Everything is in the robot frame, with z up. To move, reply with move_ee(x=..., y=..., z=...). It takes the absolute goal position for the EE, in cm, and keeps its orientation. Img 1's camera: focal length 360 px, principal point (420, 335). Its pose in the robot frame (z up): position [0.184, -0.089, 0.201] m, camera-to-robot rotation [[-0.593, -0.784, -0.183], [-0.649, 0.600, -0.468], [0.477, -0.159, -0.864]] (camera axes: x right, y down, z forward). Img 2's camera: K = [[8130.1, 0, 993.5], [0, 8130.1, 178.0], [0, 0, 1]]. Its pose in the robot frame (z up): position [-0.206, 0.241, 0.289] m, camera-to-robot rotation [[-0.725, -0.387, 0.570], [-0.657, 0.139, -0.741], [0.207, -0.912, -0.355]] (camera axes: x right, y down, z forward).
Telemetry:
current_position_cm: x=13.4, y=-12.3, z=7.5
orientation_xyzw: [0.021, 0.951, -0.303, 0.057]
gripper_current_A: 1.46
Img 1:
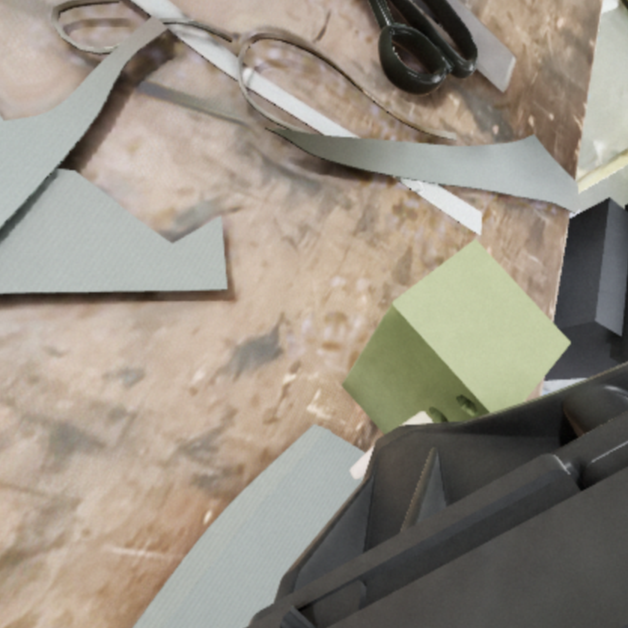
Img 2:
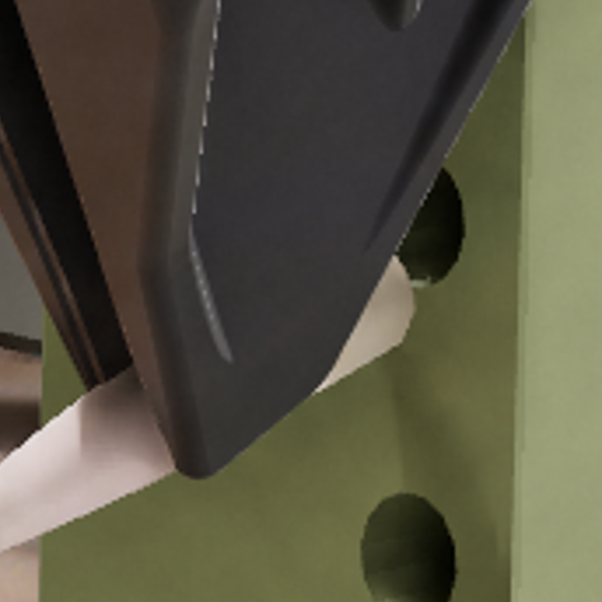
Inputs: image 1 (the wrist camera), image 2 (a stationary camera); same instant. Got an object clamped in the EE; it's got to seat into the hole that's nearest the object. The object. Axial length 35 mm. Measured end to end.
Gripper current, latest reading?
1.46 A
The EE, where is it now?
x=13.4, y=-12.3, z=7.5
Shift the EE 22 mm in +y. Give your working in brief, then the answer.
Now at x=13.4, y=-12.3, z=7.5
Move by x=0.0, y=2.2, z=0.0
x: 13.4 + 0.0 = 13.4
y: -12.3 + 2.2 = -10.1
z: 7.5 + 0.0 = 7.5
=> move_ee(x=13.4, y=-10.1, z=7.5)
